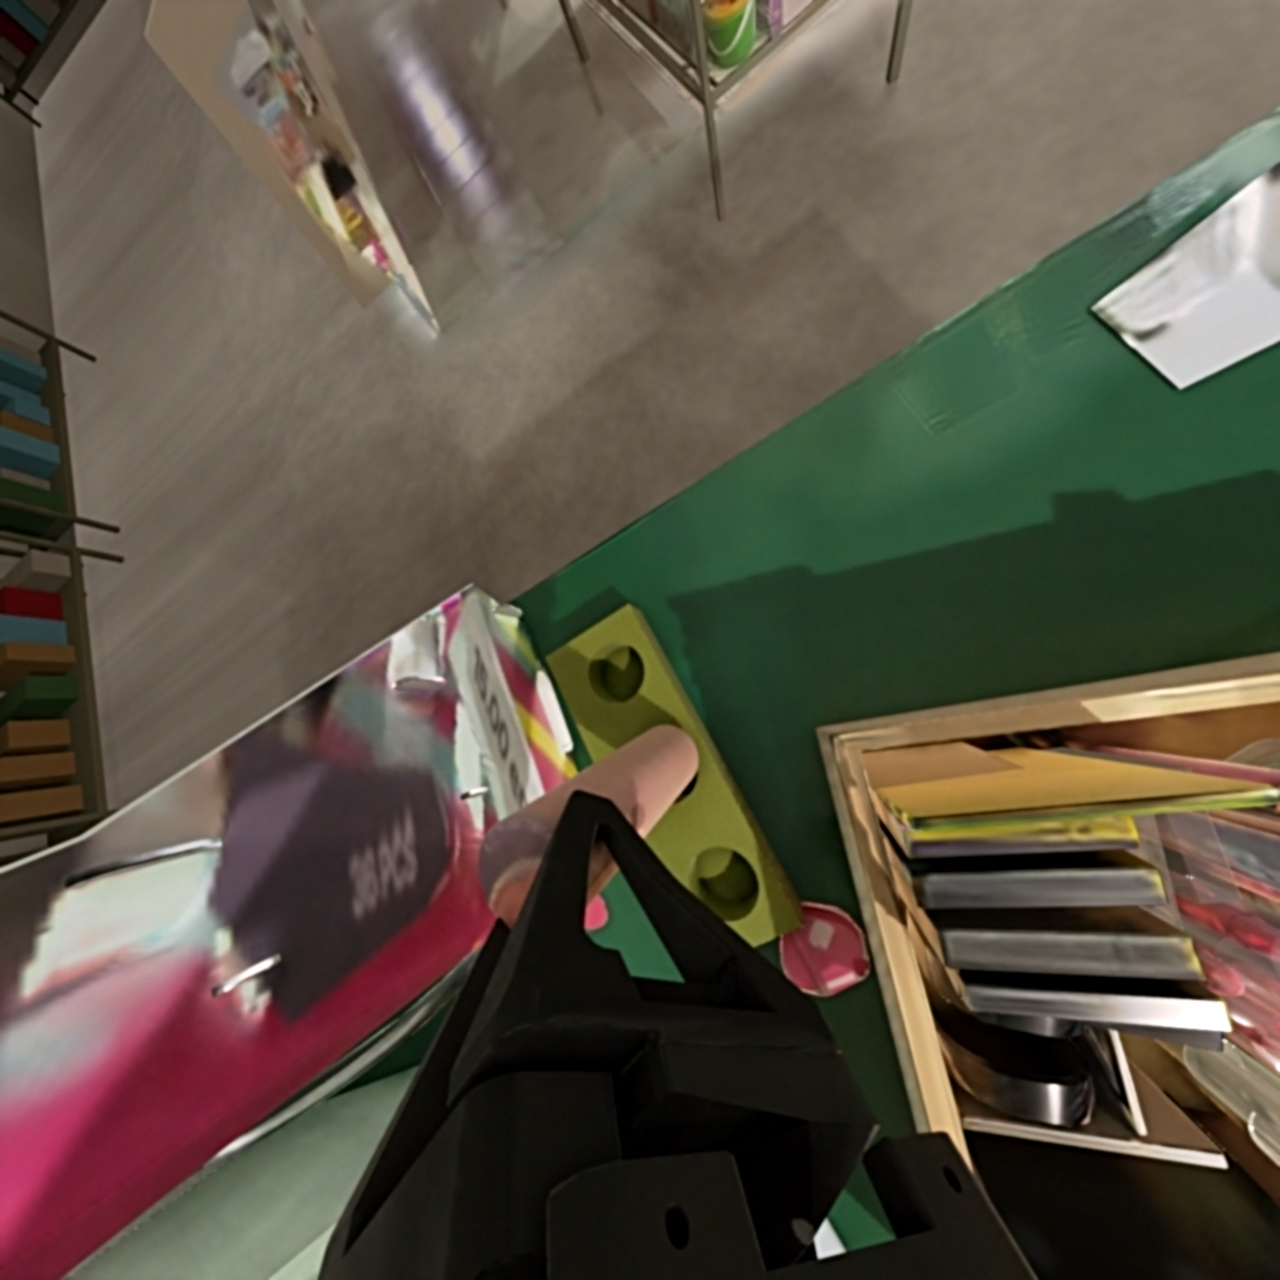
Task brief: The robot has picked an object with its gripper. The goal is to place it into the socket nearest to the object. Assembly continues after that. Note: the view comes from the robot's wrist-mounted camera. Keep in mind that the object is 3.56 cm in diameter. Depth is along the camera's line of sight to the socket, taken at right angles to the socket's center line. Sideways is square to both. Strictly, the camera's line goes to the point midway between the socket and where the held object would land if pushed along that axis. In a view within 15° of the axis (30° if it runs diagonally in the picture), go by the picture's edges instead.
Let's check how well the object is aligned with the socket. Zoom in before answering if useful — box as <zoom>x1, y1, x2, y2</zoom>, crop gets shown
<zoom>580, 650, 760, 830</zoom>
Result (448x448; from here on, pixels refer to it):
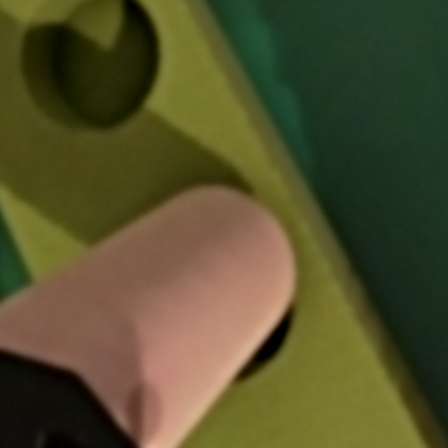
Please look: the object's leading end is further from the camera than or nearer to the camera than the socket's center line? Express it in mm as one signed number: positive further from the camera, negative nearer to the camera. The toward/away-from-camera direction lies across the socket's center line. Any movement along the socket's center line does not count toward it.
-8.2
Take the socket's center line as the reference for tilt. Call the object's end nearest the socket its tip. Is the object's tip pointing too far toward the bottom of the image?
No
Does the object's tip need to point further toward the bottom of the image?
Yes
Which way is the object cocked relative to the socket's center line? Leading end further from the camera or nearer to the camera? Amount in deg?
8° nearer
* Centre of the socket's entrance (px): [212, 299]
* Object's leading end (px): [219, 263]
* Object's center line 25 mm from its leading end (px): [181, 296]
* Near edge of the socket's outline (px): [280, 259]
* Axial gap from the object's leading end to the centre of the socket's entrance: 7.8 mm
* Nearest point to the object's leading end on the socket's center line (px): [203, 305]
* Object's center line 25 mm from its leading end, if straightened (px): [189, 279]
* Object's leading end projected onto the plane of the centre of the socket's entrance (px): [228, 258]
